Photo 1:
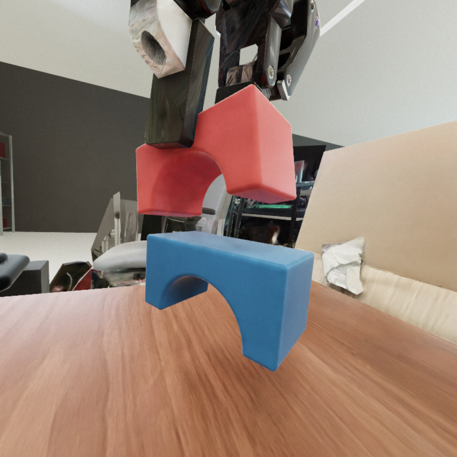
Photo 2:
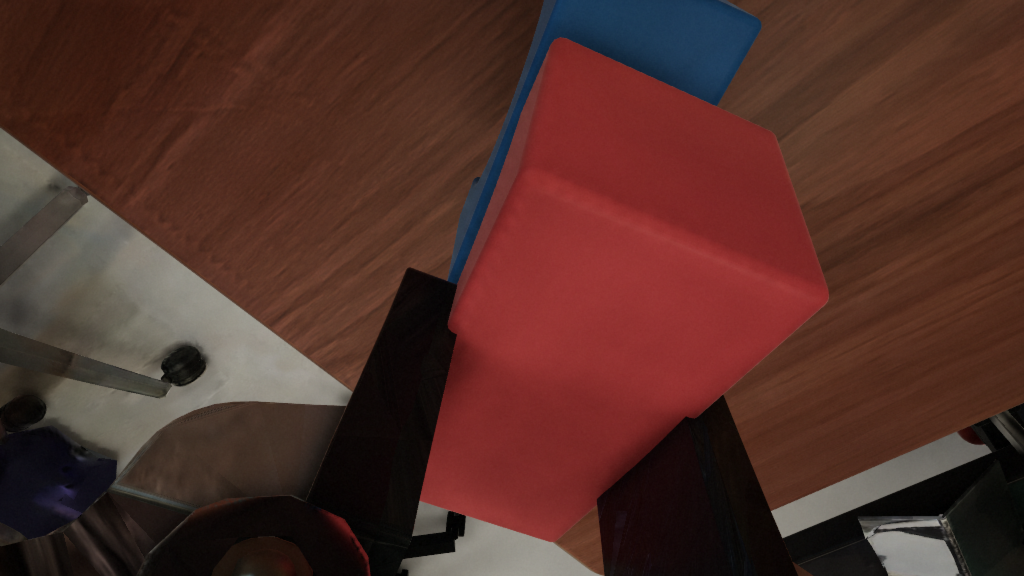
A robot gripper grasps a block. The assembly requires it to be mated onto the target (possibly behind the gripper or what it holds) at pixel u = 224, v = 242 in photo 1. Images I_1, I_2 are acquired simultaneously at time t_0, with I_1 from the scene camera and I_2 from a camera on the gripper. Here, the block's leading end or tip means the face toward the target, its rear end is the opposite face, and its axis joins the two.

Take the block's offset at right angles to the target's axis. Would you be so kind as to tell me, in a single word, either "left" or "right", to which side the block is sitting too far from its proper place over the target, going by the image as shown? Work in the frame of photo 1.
left
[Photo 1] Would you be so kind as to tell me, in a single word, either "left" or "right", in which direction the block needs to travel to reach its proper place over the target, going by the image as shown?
right
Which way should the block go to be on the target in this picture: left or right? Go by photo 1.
right
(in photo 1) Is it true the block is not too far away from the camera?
No
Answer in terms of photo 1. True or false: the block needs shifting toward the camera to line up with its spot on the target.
True
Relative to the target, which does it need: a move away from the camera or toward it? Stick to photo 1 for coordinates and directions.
toward
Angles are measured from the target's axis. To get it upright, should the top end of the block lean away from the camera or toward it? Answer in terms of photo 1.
toward
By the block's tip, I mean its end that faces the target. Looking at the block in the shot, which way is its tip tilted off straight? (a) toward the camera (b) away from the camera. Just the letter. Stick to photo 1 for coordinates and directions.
a
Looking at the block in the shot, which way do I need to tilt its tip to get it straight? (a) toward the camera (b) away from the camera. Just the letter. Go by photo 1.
b
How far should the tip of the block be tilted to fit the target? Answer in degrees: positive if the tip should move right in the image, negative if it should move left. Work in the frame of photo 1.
-7°
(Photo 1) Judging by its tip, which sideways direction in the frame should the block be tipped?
Left
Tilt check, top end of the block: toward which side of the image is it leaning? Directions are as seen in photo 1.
Left
